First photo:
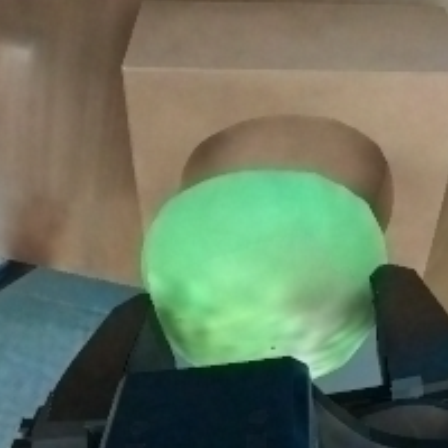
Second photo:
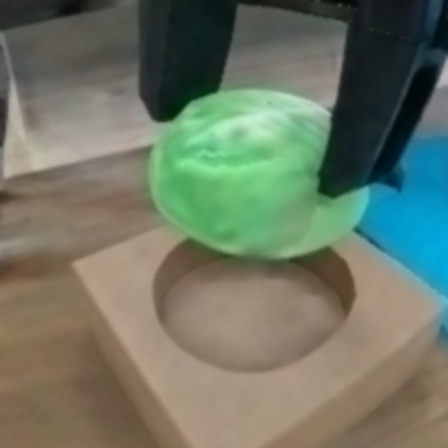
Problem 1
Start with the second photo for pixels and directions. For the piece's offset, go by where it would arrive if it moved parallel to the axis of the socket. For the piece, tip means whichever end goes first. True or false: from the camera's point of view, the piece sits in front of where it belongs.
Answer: False
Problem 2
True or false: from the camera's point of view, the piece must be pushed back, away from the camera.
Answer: False
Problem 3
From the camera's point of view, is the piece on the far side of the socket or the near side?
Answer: The far side
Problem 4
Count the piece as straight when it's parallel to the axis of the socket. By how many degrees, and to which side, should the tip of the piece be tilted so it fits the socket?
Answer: 6° to the right
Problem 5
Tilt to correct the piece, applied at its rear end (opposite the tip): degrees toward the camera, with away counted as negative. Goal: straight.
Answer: 3°
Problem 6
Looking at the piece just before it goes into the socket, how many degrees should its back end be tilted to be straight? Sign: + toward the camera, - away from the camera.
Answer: +3°
